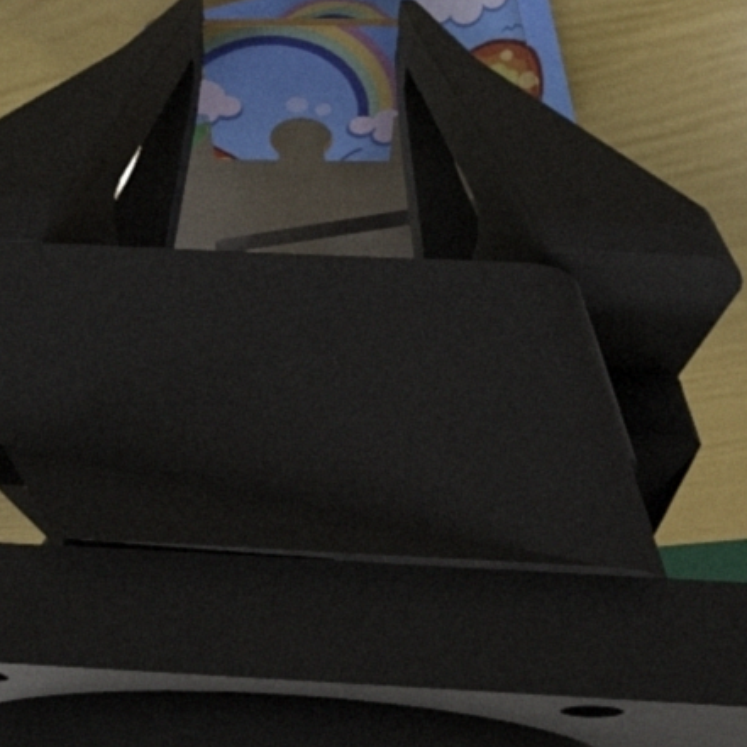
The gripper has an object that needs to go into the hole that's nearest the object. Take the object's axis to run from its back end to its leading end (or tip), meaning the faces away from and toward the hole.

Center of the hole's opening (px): (349, 226)
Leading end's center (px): (301, 156)
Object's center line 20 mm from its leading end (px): (300, 98)
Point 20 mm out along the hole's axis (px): (328, 178)
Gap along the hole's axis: 26.0 mm
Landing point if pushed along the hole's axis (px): (330, 218)

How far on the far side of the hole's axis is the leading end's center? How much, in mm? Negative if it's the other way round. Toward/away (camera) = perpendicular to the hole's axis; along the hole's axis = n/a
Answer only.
4.6

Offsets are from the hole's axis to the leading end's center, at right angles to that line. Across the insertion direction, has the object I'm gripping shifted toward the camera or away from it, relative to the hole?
It has shifted away from the camera.

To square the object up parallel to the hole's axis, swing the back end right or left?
Left

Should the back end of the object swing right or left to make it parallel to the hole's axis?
Left
